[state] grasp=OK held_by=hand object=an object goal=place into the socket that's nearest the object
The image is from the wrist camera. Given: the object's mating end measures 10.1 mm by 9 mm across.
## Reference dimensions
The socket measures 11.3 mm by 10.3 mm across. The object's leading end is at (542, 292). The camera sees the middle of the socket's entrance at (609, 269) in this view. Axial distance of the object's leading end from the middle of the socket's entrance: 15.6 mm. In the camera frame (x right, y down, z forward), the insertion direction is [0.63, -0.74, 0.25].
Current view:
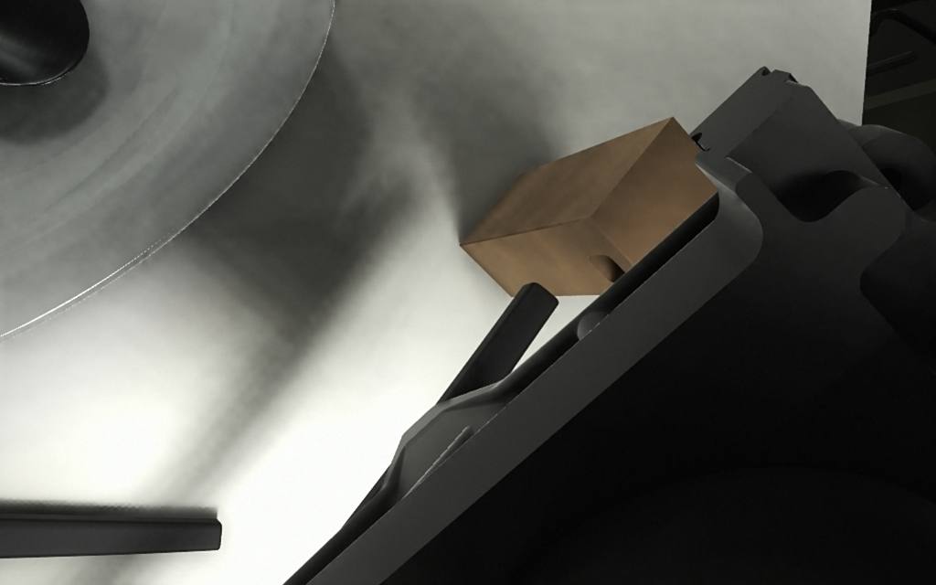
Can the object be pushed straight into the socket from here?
No. Tilt the object's rear end 3.3 degrees left, pivoting on its leading end. Turn it 7.0 degrees clockwise, as seen from its rear end. Shift the object 10 mm right and 1 mm to the near side. Then slide it straight in.
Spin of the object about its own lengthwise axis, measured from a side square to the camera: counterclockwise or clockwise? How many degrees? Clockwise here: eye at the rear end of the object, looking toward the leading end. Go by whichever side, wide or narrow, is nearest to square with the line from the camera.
13.5 degrees clockwise
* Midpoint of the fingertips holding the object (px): (440, 435)
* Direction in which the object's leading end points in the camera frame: [0.58, -0.77, 0.26]
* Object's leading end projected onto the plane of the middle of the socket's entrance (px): (578, 247)
